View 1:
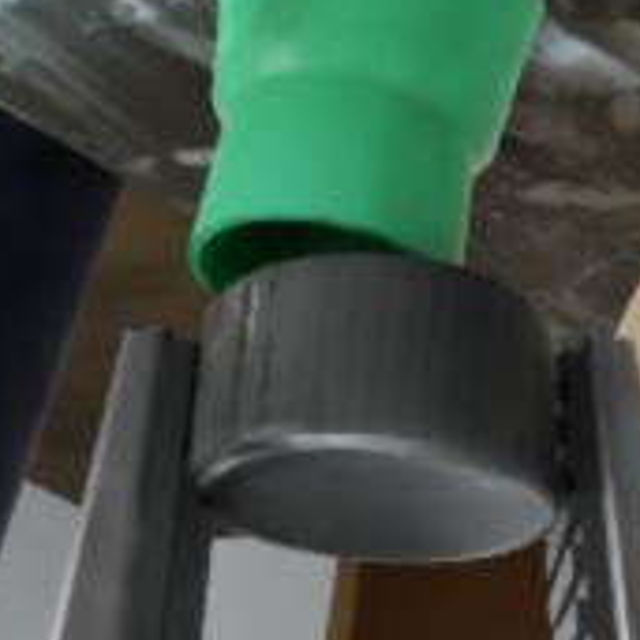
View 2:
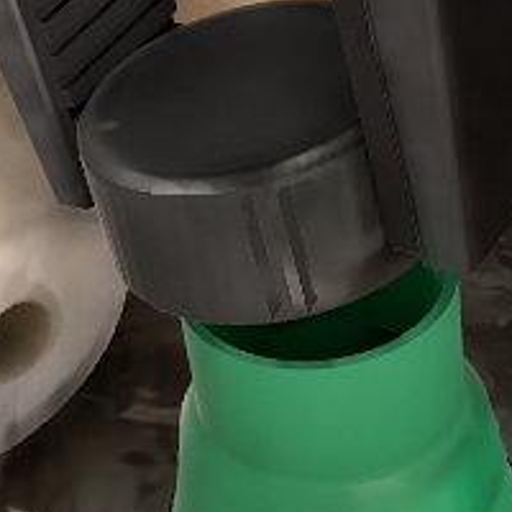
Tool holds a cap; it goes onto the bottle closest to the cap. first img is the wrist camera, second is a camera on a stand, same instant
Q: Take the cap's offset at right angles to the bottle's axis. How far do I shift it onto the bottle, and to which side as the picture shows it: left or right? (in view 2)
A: 2.8 mm to the right

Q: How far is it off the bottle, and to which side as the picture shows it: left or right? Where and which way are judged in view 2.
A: 2.8 mm to the left

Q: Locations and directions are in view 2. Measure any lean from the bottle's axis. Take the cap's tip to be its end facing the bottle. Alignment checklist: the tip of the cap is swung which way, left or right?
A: right

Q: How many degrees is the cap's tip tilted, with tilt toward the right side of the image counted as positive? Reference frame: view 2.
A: 5.5°

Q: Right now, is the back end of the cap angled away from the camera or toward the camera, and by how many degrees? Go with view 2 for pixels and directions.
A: Away from the camera, 3.3 degrees

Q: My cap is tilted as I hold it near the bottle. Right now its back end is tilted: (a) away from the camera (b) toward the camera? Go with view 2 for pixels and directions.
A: a

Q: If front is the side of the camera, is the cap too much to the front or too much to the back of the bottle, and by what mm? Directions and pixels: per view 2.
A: Too much to the back, 7.0 mm.
